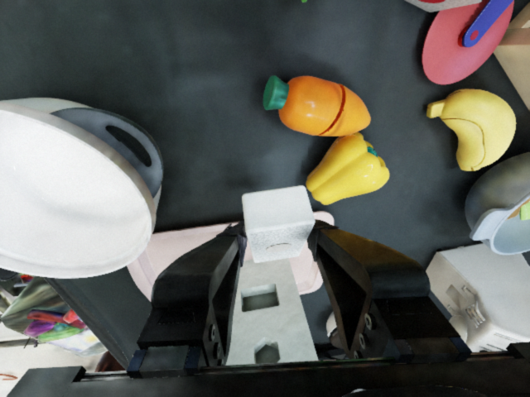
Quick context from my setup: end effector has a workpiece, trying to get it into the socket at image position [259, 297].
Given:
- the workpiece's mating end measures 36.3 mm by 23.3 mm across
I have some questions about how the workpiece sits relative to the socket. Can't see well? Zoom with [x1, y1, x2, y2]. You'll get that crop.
[150, 100, 380, 330]
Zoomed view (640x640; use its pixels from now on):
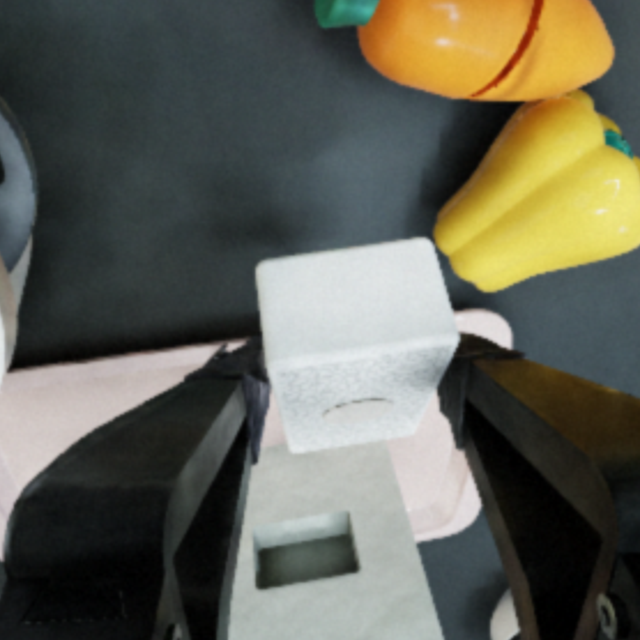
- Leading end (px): (346, 406)
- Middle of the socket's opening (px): (304, 548)
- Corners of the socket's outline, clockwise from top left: (252, 526), (348, 509), (361, 572), (255, 591)
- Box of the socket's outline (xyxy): [252, 509, 361, 591]
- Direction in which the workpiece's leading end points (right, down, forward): [0.03, 0.48, 0.87]
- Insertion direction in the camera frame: [0.07, 0.81, 0.59]
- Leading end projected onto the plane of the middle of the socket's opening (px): (355, 539)

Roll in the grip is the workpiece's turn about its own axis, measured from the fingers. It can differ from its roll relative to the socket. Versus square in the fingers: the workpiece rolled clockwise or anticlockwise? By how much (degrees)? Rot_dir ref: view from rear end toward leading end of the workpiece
Anticlockwise, 6°

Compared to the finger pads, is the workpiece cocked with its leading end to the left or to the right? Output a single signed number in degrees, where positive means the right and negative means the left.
1

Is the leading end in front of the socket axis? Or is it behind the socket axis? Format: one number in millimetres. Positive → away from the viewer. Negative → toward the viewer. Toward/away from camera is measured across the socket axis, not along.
1

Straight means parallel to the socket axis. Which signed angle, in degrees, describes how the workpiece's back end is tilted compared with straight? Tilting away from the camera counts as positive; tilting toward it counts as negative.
-25°

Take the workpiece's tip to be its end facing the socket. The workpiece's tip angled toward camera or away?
away
